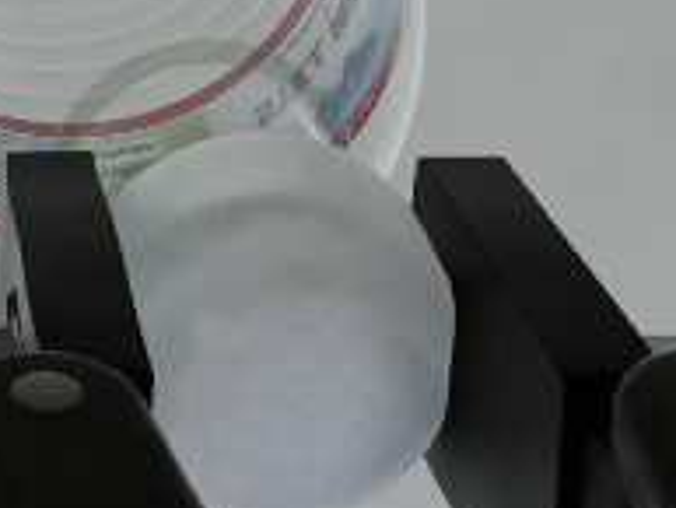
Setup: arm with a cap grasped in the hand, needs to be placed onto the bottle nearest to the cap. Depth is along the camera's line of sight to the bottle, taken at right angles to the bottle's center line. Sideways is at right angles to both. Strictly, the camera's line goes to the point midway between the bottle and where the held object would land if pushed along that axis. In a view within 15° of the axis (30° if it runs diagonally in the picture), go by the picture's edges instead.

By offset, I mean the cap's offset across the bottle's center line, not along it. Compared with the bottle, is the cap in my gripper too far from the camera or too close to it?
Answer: It's too close to the camera.
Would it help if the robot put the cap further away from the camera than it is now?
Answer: Yes
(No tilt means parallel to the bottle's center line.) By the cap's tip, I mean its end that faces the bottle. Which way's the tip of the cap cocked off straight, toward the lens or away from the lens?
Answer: Away
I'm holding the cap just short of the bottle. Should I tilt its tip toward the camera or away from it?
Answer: Toward the camera.
